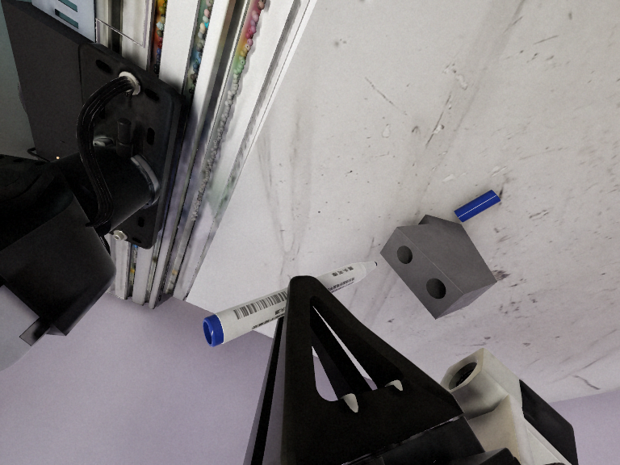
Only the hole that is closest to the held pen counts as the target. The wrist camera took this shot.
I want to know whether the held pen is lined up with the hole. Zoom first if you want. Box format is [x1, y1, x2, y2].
[310, 200, 430, 320]
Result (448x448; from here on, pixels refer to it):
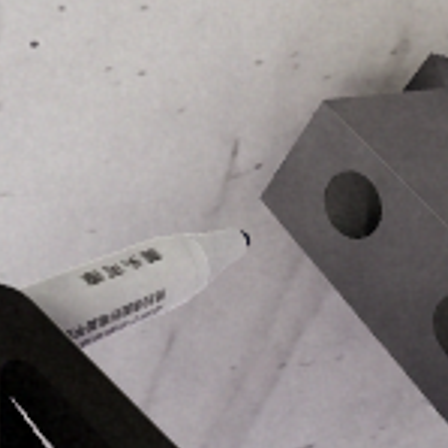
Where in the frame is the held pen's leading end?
x=248, y=237
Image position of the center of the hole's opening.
x=351, y=204
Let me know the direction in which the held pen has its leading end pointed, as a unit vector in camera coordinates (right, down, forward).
[0.74, -0.14, 0.66]
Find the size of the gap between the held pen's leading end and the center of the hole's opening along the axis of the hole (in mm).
31
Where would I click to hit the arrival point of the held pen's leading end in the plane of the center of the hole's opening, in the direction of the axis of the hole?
x=348, y=218
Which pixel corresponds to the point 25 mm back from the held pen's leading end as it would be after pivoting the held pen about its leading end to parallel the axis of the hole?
x=154, y=255
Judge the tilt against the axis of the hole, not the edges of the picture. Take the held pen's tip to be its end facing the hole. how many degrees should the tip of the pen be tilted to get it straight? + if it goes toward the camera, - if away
+11°
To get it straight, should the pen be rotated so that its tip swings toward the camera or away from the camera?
Toward the camera
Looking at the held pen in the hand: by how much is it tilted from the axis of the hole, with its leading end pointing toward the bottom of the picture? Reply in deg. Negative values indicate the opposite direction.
-7
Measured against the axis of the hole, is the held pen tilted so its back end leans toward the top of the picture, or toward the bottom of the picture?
Down
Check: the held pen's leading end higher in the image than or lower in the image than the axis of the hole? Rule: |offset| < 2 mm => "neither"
Lower
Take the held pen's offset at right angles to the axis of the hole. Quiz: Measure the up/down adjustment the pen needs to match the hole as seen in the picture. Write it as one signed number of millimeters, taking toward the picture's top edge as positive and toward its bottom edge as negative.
+3 mm
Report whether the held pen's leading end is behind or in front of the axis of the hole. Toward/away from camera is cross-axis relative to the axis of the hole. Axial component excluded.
Behind
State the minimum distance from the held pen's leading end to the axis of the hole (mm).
3
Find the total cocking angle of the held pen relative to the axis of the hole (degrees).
13
